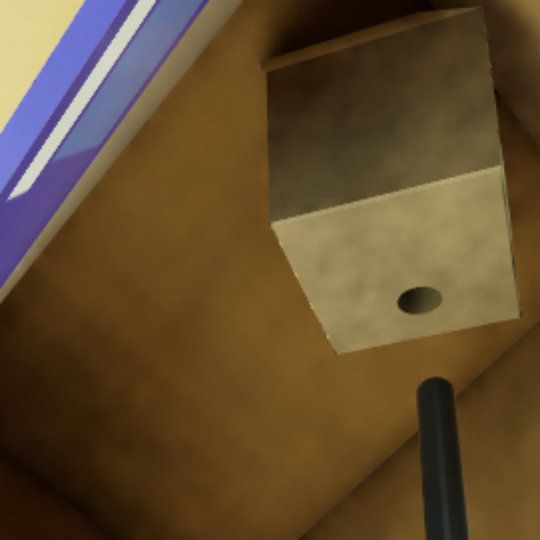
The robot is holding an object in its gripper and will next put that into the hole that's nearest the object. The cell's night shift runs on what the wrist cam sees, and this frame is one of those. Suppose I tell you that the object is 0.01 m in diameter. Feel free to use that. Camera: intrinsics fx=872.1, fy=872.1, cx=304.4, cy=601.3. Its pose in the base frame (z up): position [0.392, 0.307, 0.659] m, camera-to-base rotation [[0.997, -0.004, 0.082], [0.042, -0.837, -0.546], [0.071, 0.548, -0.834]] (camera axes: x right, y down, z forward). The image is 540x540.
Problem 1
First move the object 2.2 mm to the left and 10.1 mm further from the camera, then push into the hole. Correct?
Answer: No. Tilt the object's back end 16 degrees further from the camera, pivoting on its leading end. Then make that move, and guide it straight in.
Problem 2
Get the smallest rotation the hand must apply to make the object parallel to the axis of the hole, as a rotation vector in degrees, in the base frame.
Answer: [15, 3, 3]
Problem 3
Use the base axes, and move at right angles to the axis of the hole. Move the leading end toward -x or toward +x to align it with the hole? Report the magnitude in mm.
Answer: 0.4 mm +x
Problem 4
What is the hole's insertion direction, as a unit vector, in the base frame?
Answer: [0.00, 0.64, -0.77]
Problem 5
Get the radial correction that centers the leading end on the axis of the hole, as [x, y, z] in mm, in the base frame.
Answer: [0.4, -7.9, -6.6]
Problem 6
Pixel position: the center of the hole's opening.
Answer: (419, 300)
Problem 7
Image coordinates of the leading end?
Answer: (434, 386)
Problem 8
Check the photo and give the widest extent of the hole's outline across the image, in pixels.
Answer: 45
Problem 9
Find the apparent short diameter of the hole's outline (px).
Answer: 27
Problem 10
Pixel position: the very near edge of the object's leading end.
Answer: (433, 372)
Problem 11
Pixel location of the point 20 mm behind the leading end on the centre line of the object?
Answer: (439, 443)
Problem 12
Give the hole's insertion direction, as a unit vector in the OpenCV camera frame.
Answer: [-0.03, -0.96, 0.29]
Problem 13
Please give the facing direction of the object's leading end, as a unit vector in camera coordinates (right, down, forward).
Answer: [0.02, -0.84, 0.54]
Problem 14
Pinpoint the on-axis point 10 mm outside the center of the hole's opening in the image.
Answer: (422, 331)
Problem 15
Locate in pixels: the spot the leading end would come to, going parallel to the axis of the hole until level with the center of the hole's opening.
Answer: (425, 277)
